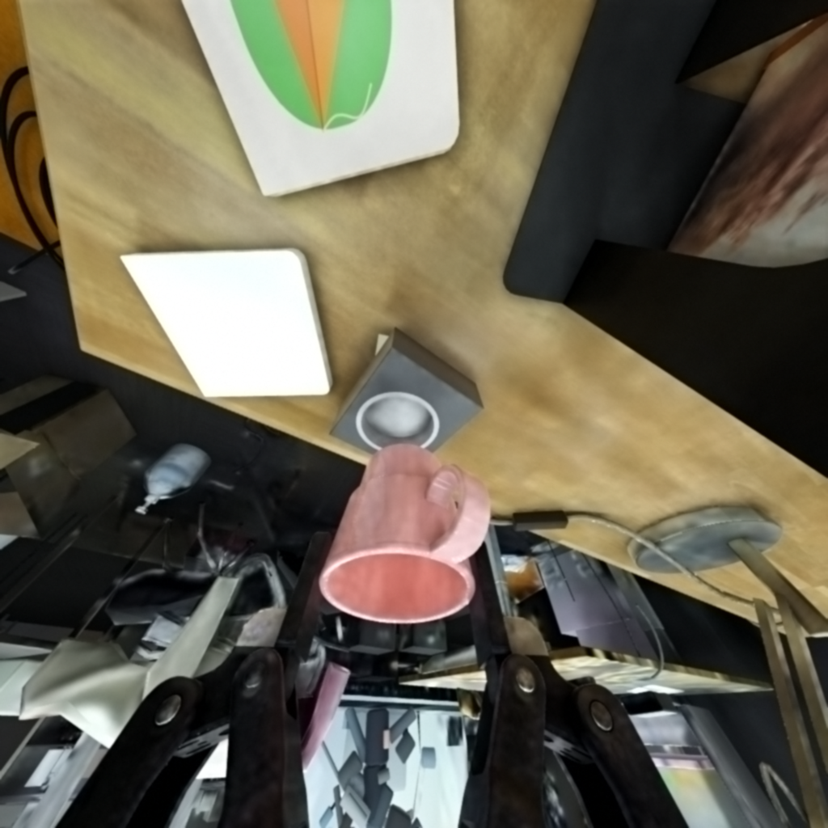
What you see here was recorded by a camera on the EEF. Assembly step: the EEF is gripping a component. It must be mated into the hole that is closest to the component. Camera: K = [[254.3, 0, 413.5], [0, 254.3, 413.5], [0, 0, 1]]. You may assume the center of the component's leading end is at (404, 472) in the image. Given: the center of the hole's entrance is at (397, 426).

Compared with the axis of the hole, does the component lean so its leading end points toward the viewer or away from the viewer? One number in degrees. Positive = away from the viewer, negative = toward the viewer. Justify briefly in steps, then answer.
If it were straight, the component would be seen about 52° from end-on
It's seen about 46° from end-on
Its back end leans 52 - 46 = 6° toward the viewer, so its leading end points away from the viewer
Answer: 6
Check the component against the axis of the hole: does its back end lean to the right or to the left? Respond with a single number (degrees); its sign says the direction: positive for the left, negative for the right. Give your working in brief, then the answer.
Leading end at (404, 472)
50 mm back along its center line: (399, 553)
If it were straight, that would be at (400, 559)
The difference has a component of 1.2 px to the left
At about 2.18 px/mm, that's 1.2 / 2.18 = 0.6 mm
Its back end leans asin(0.6 / 50) = 1° that way, so its leading end points to the right
Answer: 1
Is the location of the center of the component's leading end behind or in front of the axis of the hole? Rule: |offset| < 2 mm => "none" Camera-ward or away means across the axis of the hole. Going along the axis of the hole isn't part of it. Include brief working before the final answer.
Leading end at (404, 472), hole at (397, 426)
Gap along the axis ≈ 34.9 mm
Pushed straight in, it lands at (406, 433)
Its miss has a component of 6.6 px away from the viewer
Scale that way ≈ 1.03 px/mm
Offset = 6.6 / 1.03 = 6.4 mm
Answer: Behind
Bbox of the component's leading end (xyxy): [366, 442, 442, 497]
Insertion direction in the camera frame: [0.01, -0.63, 0.78]
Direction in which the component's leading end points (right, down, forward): [0.01, -0.54, 0.84]
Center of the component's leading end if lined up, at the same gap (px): (394, 465)
